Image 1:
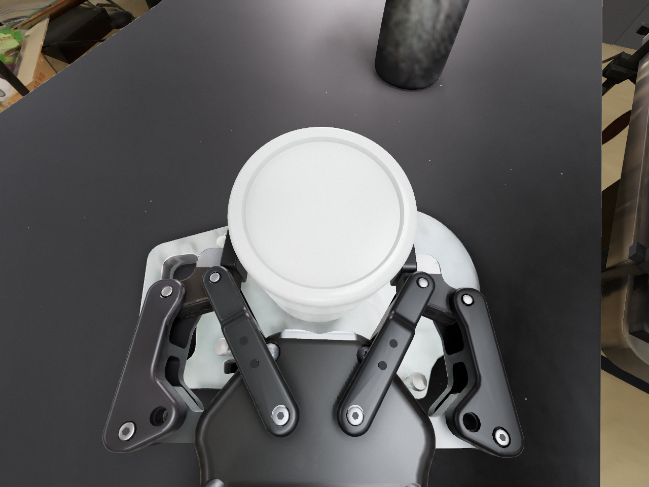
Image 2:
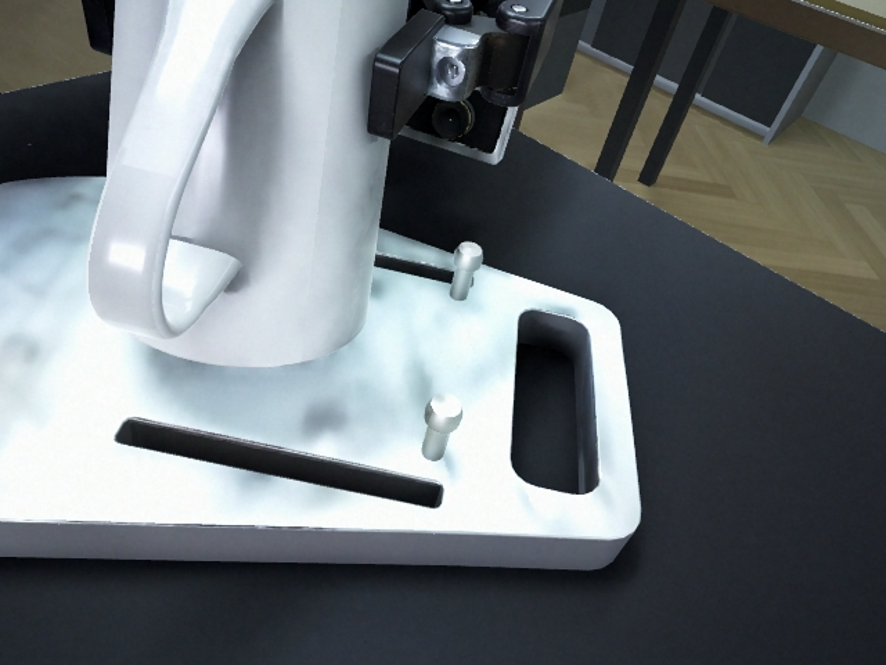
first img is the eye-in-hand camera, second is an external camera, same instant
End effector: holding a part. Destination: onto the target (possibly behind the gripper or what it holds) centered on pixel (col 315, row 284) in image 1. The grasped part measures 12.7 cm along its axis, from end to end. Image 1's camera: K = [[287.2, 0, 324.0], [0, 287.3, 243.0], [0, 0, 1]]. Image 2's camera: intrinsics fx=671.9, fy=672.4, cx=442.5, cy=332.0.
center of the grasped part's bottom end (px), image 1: (318, 266)
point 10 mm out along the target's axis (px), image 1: (315, 280)
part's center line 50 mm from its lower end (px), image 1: (319, 252)
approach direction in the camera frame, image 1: [-0.03, 0.45, 0.89]
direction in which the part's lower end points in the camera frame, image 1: [-0.04, 0.24, 0.97]
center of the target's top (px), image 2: (259, 326)
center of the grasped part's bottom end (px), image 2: (242, 295)
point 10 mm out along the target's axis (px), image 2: (259, 306)
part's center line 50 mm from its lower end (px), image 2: (255, 149)
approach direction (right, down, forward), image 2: [-0.18, 0.71, 0.68]
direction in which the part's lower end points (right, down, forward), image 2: [-0.23, 0.84, 0.50]
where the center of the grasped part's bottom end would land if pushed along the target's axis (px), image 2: (243, 338)
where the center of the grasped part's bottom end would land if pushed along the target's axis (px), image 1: (318, 275)
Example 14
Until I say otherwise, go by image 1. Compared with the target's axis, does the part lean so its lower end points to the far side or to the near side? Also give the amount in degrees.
far side, 13.0 degrees
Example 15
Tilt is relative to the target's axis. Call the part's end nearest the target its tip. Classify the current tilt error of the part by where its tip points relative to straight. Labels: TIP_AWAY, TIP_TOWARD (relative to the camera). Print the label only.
TIP_AWAY
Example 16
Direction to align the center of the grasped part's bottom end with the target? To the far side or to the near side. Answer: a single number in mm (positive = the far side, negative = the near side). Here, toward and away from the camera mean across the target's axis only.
-7.9
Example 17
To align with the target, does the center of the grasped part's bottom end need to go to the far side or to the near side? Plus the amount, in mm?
near side, 7.9 mm
